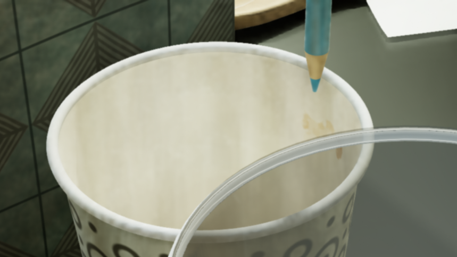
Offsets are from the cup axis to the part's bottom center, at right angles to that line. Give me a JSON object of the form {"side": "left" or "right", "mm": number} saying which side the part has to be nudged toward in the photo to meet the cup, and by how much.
{"side": "left", "mm": 29.0}
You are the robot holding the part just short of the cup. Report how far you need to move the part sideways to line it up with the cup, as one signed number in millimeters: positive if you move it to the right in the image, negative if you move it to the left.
-29.0 mm
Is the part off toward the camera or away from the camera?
away from the camera
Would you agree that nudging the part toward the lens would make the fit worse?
No
